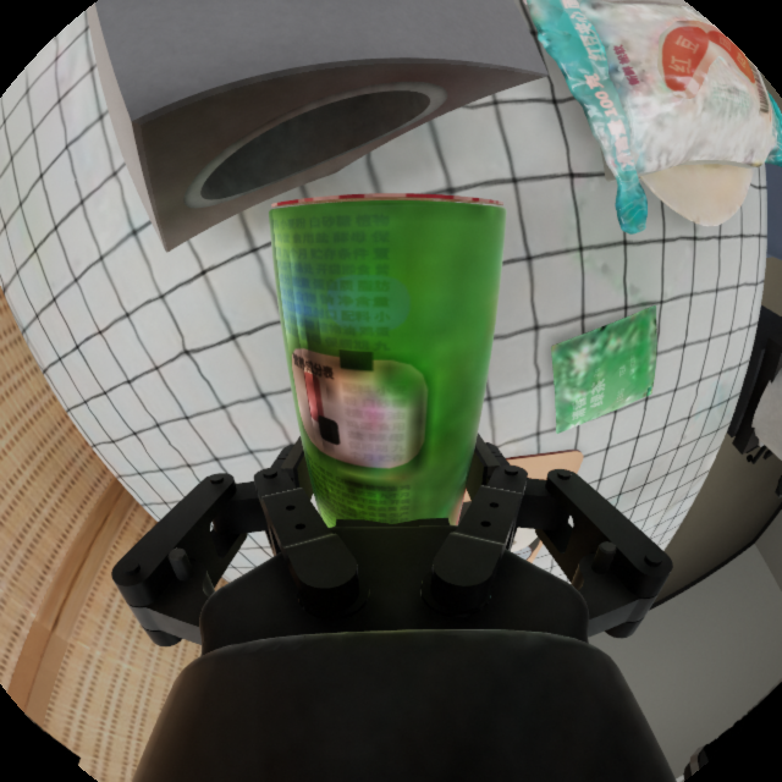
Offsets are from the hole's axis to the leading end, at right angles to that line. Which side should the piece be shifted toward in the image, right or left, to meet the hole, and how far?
Left, 13.3 mm

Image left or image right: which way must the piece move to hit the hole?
Image left

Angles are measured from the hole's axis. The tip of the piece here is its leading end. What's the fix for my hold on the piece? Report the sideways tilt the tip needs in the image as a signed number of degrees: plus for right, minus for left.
-20.6°

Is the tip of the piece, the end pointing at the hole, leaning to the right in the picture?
Yes

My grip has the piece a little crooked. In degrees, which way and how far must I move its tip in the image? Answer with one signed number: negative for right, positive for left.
20.6°
